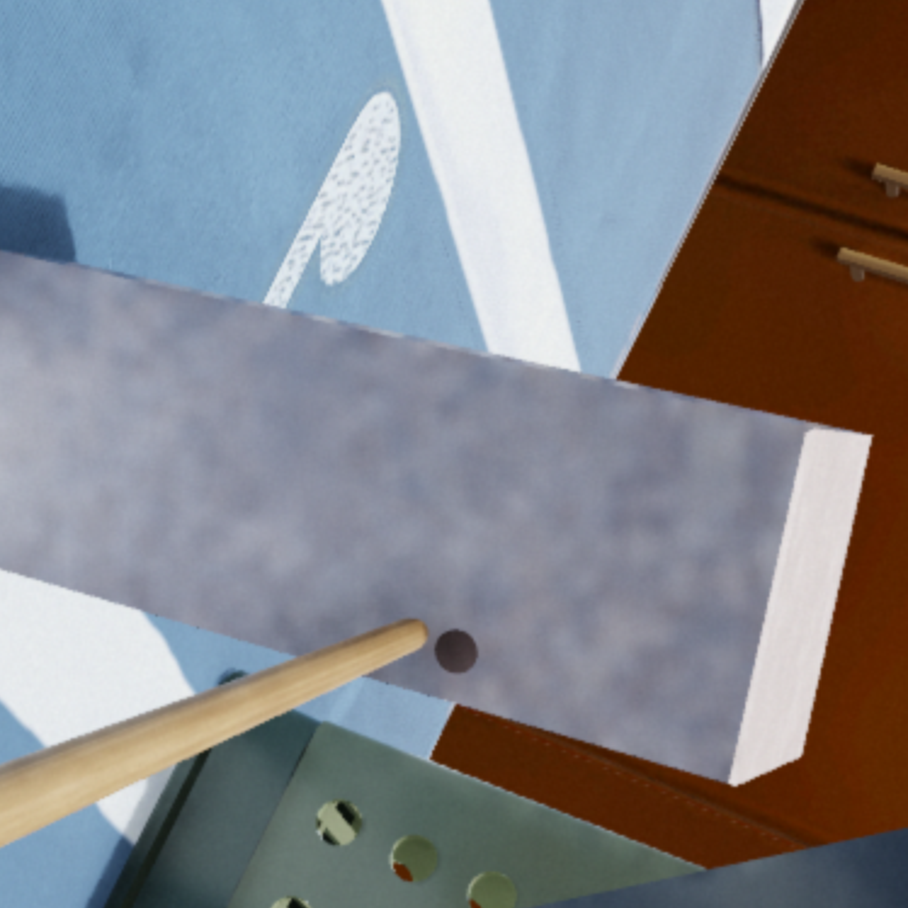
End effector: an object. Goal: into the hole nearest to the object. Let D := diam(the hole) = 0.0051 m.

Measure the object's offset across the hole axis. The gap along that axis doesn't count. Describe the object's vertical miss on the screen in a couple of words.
Too far up
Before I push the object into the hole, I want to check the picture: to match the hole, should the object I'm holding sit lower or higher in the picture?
lower
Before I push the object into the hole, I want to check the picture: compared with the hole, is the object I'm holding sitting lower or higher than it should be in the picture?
higher
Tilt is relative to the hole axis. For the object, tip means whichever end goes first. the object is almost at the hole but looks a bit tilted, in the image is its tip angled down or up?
its tip is angled up.
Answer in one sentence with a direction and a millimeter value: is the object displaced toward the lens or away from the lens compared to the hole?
It is displaced 4 mm away from the lens.
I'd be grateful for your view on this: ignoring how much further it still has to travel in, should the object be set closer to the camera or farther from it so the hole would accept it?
closer
